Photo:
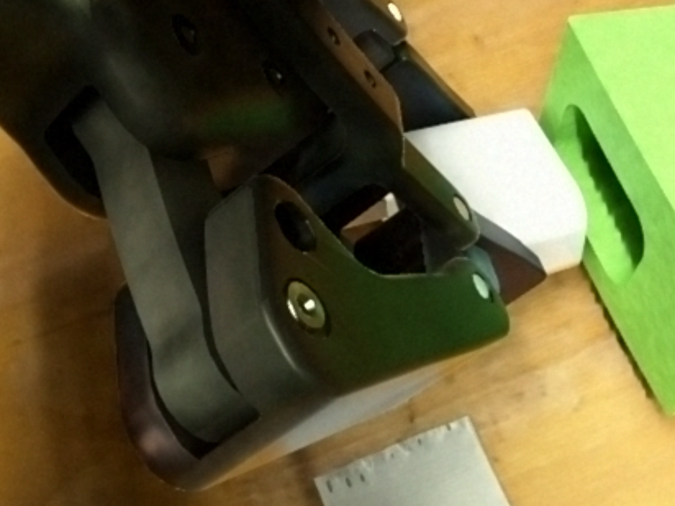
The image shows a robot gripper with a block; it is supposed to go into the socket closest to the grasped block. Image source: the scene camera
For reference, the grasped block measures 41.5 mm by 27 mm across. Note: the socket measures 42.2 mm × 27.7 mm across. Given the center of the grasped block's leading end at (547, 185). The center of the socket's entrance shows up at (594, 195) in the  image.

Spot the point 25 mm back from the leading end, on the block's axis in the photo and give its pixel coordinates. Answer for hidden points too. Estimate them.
(457, 209)
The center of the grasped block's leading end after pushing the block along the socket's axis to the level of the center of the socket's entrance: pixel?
(559, 182)
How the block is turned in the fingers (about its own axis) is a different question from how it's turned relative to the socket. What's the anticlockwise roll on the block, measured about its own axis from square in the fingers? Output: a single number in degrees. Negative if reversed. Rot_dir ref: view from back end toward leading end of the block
7.7
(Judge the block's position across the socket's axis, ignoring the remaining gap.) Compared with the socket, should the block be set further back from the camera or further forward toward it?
Further forward
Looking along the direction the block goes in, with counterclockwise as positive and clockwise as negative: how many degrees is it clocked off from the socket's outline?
11.1°
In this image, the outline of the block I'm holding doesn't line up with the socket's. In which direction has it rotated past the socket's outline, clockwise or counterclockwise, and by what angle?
Counterclockwise, 11.1°.
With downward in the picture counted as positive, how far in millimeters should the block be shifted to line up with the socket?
+5.0 mm
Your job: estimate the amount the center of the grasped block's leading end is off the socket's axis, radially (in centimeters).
2.04 cm
